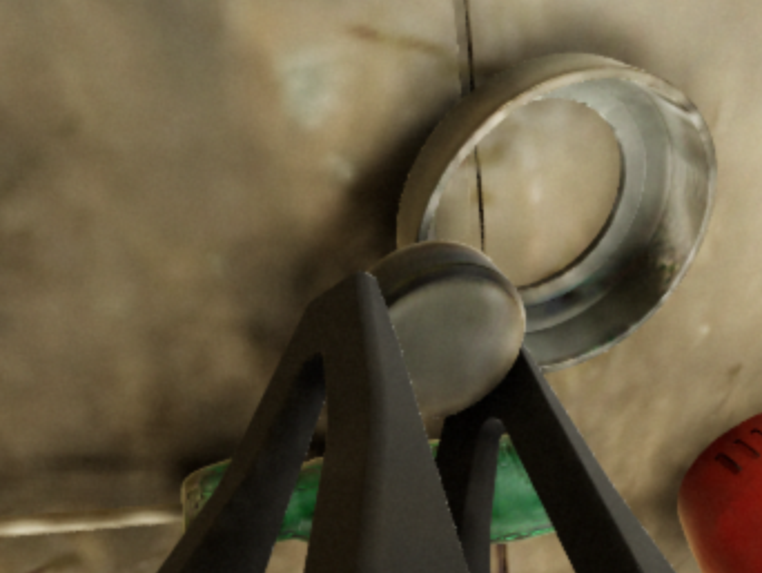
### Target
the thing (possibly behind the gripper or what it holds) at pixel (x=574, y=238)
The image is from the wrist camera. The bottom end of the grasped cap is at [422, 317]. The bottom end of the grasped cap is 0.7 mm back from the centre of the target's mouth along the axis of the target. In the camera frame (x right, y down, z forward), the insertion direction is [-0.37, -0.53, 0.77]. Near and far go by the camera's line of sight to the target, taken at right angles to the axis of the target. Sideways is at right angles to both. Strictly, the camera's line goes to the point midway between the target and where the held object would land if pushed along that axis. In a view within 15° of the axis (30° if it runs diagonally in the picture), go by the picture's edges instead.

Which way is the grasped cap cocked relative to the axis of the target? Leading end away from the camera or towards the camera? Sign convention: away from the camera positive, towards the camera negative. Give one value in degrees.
0.0
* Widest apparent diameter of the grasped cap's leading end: 178 px
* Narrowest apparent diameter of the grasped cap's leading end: 136 px
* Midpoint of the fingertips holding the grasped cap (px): [420, 320]
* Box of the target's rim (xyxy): [424, 80, 710, 368]
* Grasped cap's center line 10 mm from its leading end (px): [442, 349]
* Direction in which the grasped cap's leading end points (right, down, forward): [-0.36, -0.53, 0.77]
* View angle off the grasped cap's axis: 39.9 deg
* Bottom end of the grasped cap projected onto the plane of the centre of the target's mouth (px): [420, 314]
